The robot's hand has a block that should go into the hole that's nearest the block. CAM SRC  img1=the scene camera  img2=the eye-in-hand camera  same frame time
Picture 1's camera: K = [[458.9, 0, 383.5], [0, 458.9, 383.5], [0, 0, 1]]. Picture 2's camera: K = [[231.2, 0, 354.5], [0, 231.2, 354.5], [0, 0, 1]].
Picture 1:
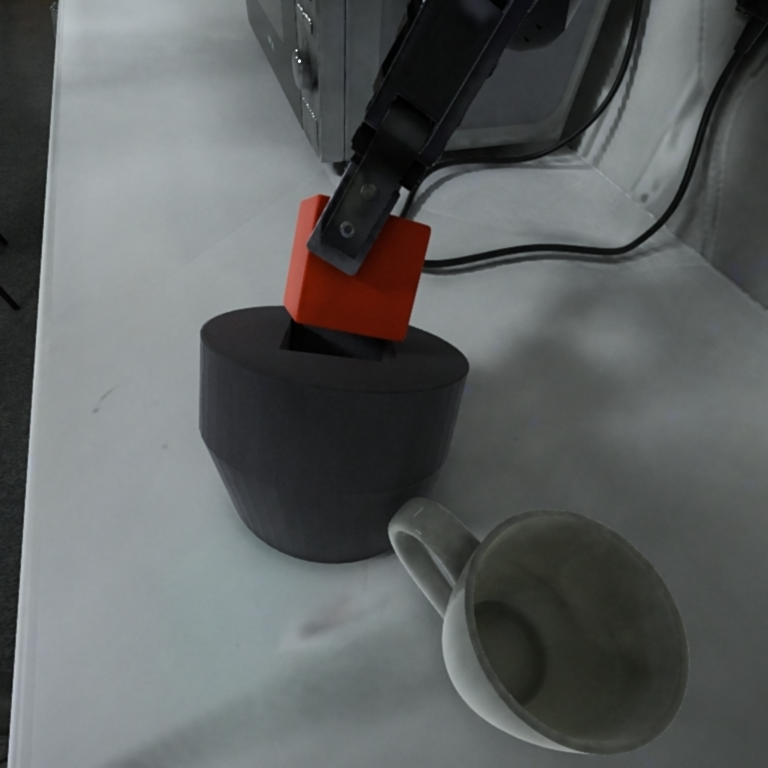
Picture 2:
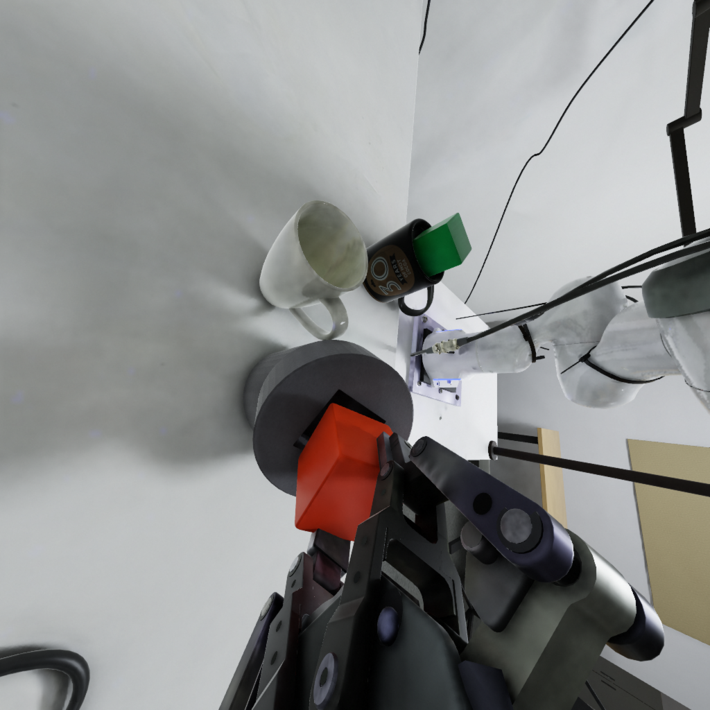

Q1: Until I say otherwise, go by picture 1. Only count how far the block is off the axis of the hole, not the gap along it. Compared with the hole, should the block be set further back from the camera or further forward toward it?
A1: Further forward
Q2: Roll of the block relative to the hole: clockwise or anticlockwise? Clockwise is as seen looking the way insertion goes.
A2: Anticlockwise
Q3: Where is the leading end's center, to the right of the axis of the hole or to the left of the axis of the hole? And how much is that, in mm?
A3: 1.3 mm left
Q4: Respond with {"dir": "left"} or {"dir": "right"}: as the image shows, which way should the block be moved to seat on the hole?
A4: {"dir": "right"}
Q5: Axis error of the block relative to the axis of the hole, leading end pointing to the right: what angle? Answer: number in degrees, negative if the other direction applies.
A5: -4.7
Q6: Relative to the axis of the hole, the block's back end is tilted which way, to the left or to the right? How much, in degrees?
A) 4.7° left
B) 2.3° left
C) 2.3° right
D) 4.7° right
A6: D
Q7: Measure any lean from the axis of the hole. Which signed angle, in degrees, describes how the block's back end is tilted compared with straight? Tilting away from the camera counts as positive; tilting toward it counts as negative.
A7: +6.6°
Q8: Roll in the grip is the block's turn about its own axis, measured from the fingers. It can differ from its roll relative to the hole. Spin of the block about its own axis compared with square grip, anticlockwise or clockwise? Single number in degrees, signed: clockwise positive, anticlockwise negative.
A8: -11.1
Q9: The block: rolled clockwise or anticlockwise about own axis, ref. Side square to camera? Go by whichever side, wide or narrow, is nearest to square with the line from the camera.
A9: Anticlockwise
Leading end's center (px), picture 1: [339, 322]
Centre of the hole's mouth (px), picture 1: [340, 338]
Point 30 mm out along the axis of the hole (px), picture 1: [348, 275]
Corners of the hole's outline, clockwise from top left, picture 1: [291, 318], [388, 331], [399, 364], [278, 349]
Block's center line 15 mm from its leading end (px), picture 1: [346, 290]
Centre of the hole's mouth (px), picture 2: [342, 432]
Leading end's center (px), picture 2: [344, 441]
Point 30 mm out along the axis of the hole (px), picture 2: [354, 460]
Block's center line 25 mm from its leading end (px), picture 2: [350, 468]
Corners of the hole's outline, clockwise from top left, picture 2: [338, 388], [386, 421], [345, 471], [292, 445]
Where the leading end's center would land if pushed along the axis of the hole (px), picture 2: [341, 435]
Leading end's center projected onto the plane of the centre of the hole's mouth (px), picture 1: [337, 337]
